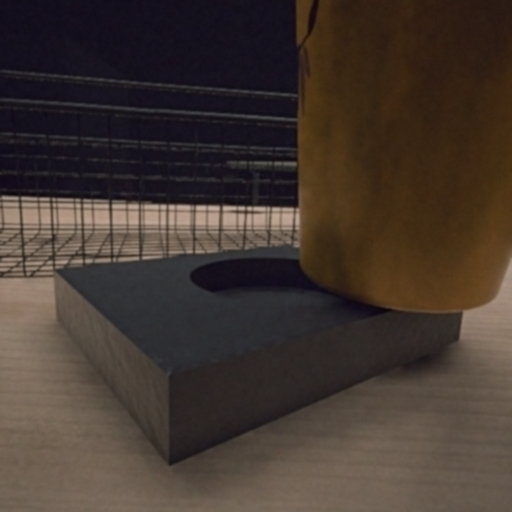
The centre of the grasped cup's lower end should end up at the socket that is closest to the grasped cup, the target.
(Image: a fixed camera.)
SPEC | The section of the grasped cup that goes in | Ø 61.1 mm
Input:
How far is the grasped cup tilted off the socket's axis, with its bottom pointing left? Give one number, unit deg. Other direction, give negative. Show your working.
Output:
Bottom at (391,277)
50 mm back along its center line: (417,112)
If it were straight, that would be at (409,113)
The difference has a component of 6.0 px right
At about 3.62 px/mm, that's 6.0 / 3.62 = 1.7 mm
Its tail end leans asin(1.7 / 50) = 2° that way, so its bottom points left
Answer: 2
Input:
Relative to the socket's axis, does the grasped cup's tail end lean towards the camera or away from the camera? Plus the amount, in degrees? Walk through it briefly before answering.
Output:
If it were straight, the grasped cup would be seen about 77° from end-on
It's seen about 73° from end-on
Its tail end leans 77 - 73 = 4° towards the camera, so its bottom points away from the camera
Answer: towards, 4°
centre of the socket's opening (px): (279,276)
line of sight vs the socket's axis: 76°
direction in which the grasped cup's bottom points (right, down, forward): [-0.05, 0.96, 0.28]
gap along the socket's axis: 3.8 mm
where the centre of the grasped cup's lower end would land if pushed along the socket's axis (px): (390,289)
